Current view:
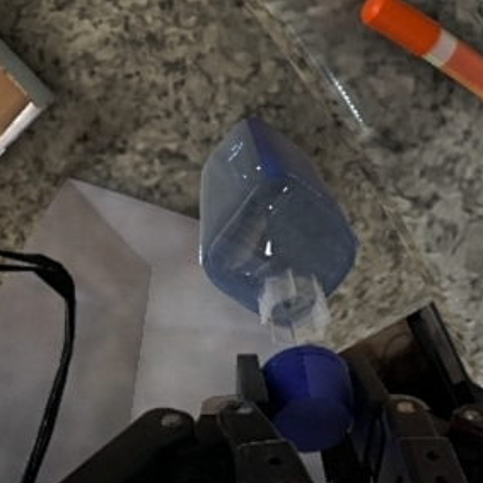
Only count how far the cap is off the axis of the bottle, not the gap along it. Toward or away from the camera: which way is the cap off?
Away from the camera

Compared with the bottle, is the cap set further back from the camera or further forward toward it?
Further back

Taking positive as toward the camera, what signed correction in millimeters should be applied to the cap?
+5 mm

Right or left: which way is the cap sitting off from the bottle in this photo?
left

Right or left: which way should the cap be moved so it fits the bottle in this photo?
right

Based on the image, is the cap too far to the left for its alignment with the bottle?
Yes
